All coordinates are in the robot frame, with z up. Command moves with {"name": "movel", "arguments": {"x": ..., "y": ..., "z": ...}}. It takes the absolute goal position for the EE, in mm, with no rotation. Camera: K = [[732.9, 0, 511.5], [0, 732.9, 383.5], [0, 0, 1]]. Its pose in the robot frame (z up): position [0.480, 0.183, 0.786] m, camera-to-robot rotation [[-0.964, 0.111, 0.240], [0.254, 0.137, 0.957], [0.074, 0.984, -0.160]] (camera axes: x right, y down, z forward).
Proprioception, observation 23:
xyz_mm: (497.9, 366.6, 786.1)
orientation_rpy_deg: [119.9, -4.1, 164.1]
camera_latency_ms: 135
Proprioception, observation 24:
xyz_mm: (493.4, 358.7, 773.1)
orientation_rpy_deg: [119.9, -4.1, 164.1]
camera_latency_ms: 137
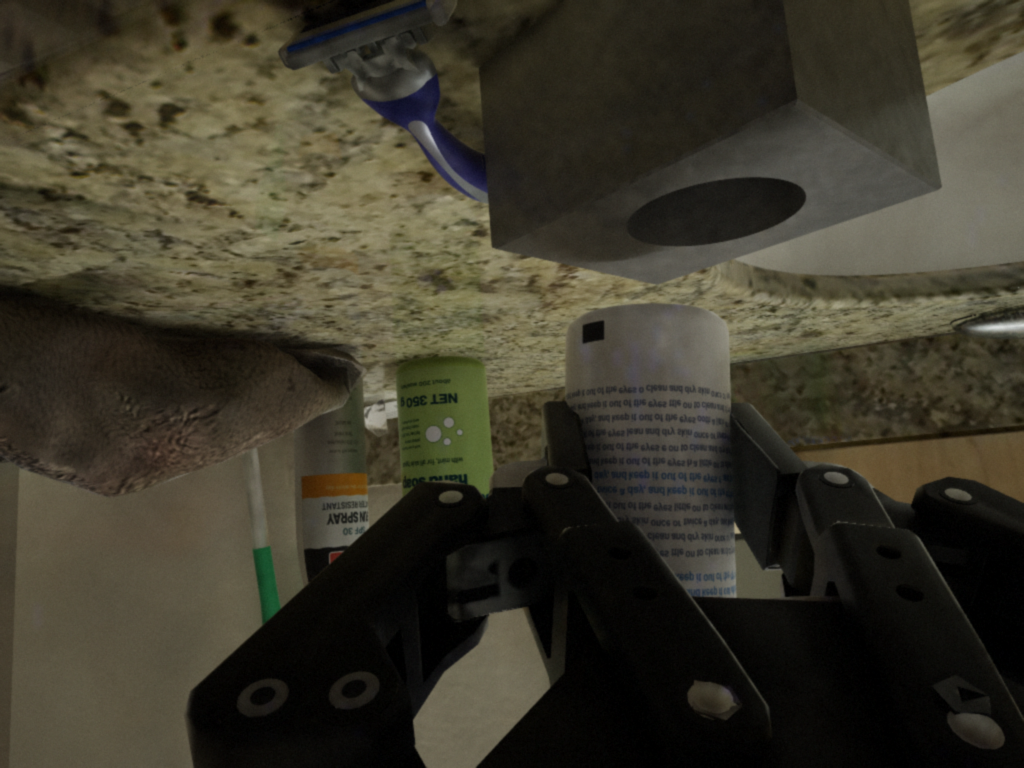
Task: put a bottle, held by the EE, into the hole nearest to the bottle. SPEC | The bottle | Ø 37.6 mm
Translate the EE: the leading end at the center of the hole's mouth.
{"name": "movel", "arguments": {"x": 475.7, "y": 348.6, "z": 754.0}}

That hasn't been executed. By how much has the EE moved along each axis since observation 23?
(-4.5, -7.9, -13.0)
